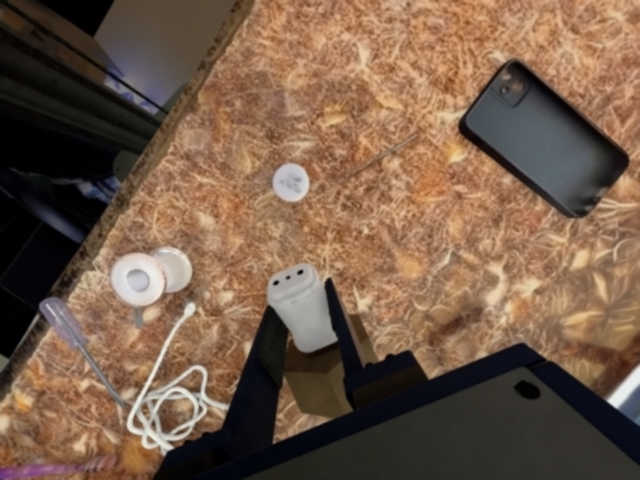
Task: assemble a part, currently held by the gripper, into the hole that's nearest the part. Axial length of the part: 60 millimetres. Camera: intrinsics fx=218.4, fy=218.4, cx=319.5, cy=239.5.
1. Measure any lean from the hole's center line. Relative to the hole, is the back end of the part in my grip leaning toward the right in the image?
No

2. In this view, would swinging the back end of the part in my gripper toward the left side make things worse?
Yes

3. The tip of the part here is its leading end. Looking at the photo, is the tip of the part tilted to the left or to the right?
To the right.

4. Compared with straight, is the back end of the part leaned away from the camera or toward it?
Toward the camera

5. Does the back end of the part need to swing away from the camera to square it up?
Yes
